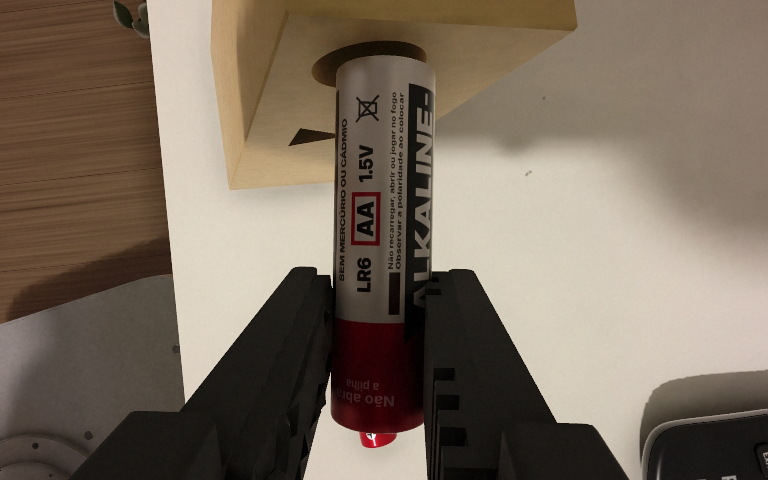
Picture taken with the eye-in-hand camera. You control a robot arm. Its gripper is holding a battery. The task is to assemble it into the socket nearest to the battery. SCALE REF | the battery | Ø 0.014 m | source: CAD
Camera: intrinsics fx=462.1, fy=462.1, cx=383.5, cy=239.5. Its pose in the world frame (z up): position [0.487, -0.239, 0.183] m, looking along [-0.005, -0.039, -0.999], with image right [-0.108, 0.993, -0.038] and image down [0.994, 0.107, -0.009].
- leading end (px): [385, 71]
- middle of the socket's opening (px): [369, 67]
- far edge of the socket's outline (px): [372, 87]
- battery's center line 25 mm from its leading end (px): [382, 247]
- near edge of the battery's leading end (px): [384, 51]
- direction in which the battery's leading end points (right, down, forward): [0.02, -1.00, -0.01]
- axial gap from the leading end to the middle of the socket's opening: 3.2 mm
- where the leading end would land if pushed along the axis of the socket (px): [382, 48]
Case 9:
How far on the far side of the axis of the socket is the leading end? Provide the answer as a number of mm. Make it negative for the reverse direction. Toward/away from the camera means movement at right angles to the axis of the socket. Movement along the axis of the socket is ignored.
-6.0
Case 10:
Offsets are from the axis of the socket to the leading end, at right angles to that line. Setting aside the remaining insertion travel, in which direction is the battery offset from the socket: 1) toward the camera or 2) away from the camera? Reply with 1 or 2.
1
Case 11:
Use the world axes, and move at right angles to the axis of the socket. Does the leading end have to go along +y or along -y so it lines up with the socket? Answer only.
-y
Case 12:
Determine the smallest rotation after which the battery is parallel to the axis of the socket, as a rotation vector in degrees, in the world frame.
[0, -1, 9]
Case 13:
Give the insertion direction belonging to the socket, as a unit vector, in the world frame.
[-0.97, -0.24, 0.00]
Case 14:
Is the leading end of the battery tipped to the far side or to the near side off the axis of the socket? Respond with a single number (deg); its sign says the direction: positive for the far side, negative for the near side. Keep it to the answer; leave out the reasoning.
-1
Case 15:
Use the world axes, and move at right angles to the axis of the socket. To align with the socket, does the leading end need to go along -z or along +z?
-z
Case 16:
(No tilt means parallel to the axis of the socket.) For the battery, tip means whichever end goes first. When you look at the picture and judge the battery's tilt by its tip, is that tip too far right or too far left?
The tip is too far right.
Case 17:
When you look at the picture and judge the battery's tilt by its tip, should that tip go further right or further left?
The tip should go further left.
